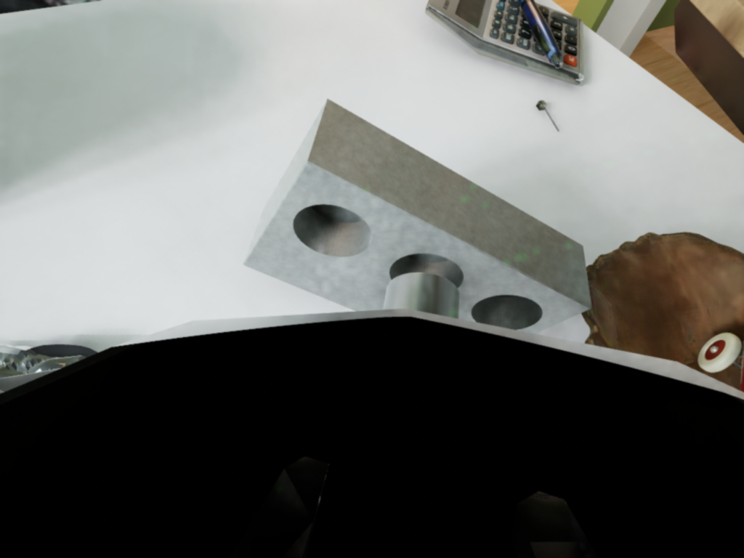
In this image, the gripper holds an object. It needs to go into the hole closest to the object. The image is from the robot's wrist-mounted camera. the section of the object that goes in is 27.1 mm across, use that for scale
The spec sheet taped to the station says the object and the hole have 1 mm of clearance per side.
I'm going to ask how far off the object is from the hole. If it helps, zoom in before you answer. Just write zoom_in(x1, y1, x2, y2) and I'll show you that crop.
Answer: zoom_in(320, 200, 490, 370)
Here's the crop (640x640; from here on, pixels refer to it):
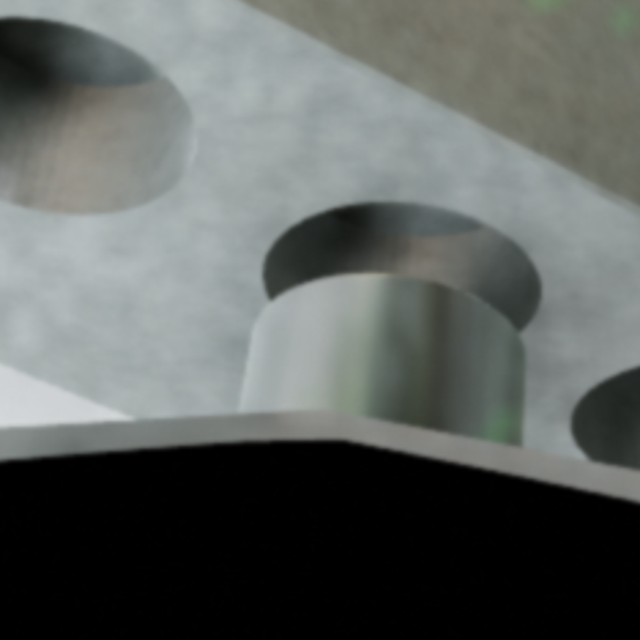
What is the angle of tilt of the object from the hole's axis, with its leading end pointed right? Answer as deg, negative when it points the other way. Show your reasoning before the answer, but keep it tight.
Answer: Leading end at (388, 345)
10 mm back along its center line: (378, 435)
If it were straight, that would be at (379, 433)
The difference has a component of 1.0 px left
At about 10.61 px/mm, that's 1.0 / 10.61 = 0.1 mm
Its back end leans asin(0.1 / 10) = 1° that way, so its leading end points right
Final answer: 1
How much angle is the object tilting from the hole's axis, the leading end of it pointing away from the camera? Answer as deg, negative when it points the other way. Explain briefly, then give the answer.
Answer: If it were straight, the object would be seen about 57° from end-on
It's seen about 59° from end-on
Its back end leans 59 - 57 = 2° away from the camera, so its leading end points toward the camera
Final answer: -2
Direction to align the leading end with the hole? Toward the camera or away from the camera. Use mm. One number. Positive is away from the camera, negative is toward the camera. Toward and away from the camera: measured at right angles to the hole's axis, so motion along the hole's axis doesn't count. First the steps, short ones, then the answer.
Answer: Leading end at (388, 345), hole at (400, 287)
Gap along the axis ≈ 12.3 mm
Pushed straight in, it lands at (398, 244)
Its miss has a component of 42.4 px toward the camera
Scale that way ≈ 5.65 px/mm
Offset = 42.4 / 5.65 = 7.5 mm
Final answer: 7.5
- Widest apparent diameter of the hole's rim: 279 px
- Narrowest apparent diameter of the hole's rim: 160 px
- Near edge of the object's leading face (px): (395, 270)
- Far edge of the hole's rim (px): (393, 362)
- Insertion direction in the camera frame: [0.14, -0.82, 0.56]
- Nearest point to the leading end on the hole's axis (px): (391, 386)
